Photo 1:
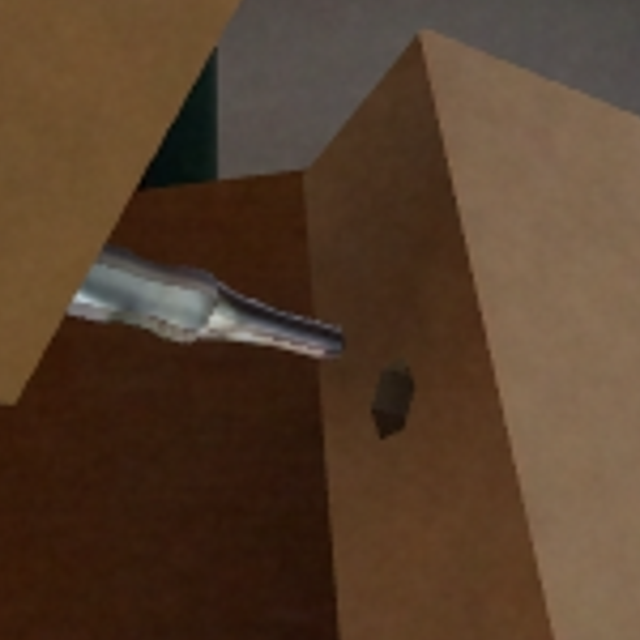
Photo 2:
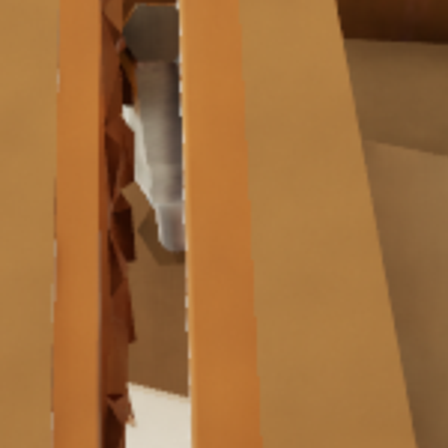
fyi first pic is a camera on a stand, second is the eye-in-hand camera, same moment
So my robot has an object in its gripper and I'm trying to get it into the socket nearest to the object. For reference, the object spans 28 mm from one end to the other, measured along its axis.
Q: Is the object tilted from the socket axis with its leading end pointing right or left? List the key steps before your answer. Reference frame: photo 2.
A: Leading end at [176, 238]
20 mm back along its center line: [162, 101]
If it were straight, that would be at [141, 108]
The difference has a component of 22.5 px right
At about 17.89 px/mm, that's 22.5 / 17.89 = 1.3 mm
Its rear end leans asin(1.3 / 20) = 4° that way, so its leading end points left
Answer: left
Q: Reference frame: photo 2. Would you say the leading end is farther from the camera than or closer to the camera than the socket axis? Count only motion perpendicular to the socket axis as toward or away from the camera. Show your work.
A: Photo 2: leading end at [176, 238], socket at [178, 229]
Photo 1: leading end at [339, 345], socket at [392, 398]
Let g be the gap along the axis, d the offset away from photo 2's camera, and s the offset to the right in photo 2
s ≈ -0.3 mm
In photo 2 it looks -0.5 mm out along the axis: 0.37 g + 0.93 d = -0.5
In photo 1 it looks 4.3 mm out along the axis: 0.85 g + 0.22 d + 0.47 s = 4.3
Solving: g = 6.0 mm, d = -2.9 mm
Answer: closer
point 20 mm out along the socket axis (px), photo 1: [126, 339]
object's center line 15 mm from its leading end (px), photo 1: [129, 289]
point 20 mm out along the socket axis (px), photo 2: [146, 105]
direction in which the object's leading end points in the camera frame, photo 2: [0.09, 0.59, 0.80]
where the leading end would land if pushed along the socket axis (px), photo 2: [185, 270]
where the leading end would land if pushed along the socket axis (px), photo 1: [411, 362]
